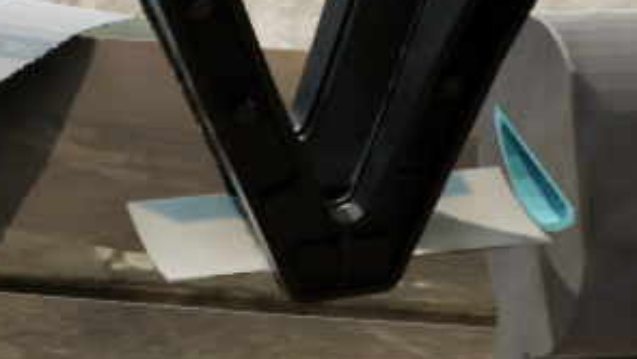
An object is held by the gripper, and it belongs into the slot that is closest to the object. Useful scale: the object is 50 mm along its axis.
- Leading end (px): (525, 209)
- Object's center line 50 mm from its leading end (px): (147, 247)
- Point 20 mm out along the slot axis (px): (383, 191)
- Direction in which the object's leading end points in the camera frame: [0.96, -0.09, 0.26]
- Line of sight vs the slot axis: 71.3°
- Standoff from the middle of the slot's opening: 3.2 mm
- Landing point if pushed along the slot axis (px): (549, 208)
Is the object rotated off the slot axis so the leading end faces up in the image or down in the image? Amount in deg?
Up, 3.3°
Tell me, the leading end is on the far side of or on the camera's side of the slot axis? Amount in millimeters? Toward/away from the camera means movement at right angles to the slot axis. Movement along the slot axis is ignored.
Camera's side, 7.2 mm
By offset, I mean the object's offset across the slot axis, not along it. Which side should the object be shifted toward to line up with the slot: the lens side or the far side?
the far side
